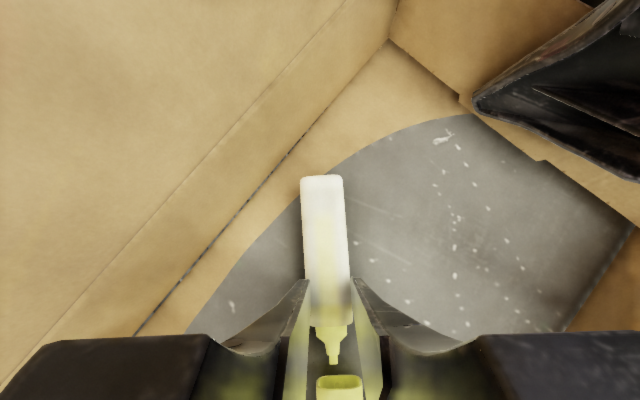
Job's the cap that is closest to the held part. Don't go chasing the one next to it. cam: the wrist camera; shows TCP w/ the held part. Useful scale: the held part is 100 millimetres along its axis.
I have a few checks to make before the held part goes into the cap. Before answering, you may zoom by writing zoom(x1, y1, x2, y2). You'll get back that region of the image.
zoom(280, 280, 400, 400)
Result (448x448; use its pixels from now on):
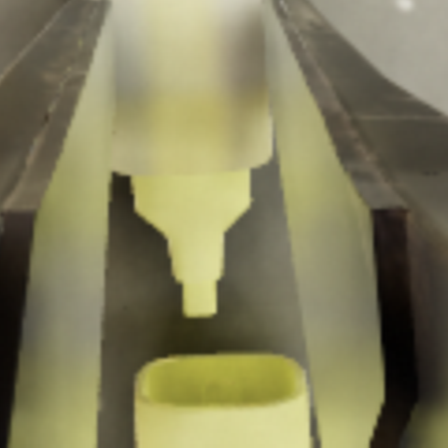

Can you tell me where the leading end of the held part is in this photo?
(200, 312)

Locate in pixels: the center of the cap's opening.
(219, 380)

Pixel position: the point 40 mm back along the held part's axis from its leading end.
(181, 30)

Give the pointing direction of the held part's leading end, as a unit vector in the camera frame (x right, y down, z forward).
[0.07, 1.00, -0.01]

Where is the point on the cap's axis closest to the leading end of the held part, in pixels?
(216, 318)

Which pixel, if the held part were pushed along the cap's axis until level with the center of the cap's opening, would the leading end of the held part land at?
(204, 373)

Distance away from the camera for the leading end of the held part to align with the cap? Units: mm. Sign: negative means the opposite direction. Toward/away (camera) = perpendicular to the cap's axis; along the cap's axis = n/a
-2.2

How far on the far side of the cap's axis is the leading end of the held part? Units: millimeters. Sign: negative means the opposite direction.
2.2

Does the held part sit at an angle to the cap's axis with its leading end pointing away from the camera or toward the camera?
Away

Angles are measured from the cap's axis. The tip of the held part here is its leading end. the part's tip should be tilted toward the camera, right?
yes

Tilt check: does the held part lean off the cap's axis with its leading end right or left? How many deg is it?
0°

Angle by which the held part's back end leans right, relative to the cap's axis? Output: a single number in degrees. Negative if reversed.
0
